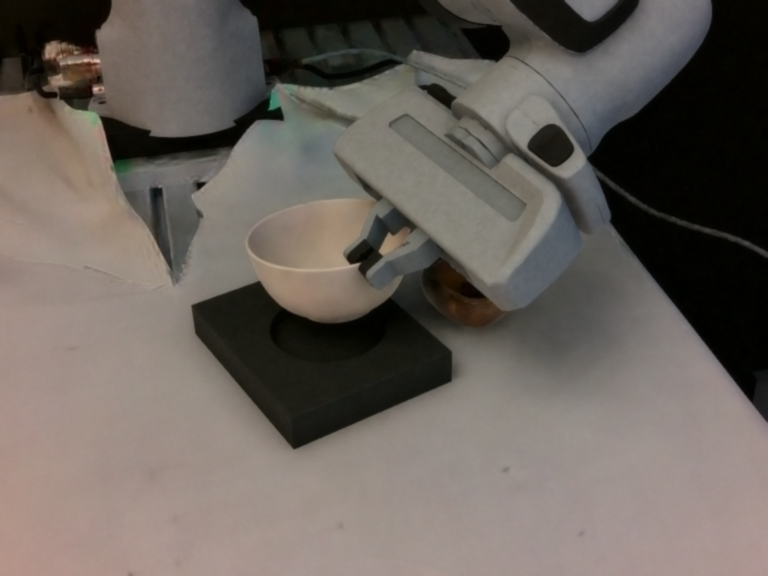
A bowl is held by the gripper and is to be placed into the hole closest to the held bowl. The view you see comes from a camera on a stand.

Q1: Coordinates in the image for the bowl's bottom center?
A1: (337, 305)

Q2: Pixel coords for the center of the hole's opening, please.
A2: (328, 326)

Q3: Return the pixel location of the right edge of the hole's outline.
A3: (386, 322)

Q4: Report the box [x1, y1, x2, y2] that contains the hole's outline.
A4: [270, 293, 386, 362]

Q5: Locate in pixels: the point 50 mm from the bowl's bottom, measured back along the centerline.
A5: (330, 242)

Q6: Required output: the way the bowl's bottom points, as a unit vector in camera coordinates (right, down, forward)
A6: [0.08, 0.88, 0.46]

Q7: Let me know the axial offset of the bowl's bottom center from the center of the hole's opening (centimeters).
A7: 1.06 cm

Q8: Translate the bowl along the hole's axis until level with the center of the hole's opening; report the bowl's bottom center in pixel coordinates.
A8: (338, 317)

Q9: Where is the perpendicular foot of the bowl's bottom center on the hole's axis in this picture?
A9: (327, 314)

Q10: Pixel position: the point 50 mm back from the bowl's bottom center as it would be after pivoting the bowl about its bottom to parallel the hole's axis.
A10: (334, 246)

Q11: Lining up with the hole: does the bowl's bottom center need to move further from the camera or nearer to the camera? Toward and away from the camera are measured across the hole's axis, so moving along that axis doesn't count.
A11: nearer

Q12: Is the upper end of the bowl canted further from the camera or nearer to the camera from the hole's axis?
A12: further

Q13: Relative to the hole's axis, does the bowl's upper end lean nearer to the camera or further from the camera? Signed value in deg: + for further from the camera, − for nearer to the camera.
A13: 7.2

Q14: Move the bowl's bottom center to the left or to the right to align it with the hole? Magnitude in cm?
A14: left, 0.79 cm

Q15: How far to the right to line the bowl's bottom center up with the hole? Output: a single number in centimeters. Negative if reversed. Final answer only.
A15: -0.79

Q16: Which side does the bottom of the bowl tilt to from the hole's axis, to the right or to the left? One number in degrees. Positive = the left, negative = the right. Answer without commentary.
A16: -2.9

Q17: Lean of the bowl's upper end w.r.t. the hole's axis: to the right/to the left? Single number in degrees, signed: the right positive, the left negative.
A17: -2.9
